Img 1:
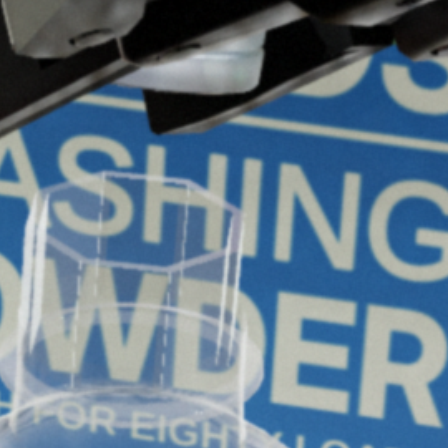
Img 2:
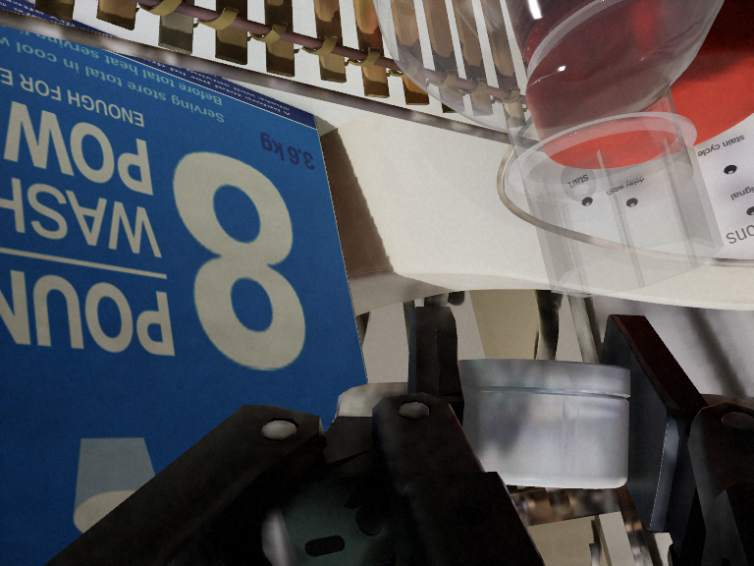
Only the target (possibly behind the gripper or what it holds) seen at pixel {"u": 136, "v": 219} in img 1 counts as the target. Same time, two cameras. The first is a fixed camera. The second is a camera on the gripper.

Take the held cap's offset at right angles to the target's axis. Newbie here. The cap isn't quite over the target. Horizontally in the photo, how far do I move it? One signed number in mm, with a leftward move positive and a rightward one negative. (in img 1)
-2.4 mm
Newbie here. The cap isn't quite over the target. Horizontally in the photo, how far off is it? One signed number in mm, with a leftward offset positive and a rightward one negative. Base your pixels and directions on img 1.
+2.4 mm
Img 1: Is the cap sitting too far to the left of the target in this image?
Yes
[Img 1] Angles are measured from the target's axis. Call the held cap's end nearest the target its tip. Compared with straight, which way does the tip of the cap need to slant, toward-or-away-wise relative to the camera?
Away from the camera
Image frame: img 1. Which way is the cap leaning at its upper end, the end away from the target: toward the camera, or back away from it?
Back away from it
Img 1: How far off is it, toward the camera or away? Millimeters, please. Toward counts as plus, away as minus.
-23.8 mm
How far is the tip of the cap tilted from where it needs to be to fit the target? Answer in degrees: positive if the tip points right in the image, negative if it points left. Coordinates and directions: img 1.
-4°
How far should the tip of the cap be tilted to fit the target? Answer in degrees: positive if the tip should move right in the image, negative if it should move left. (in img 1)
+4°
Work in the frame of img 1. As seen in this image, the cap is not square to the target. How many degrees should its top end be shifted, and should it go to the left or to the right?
4 degrees, to the left
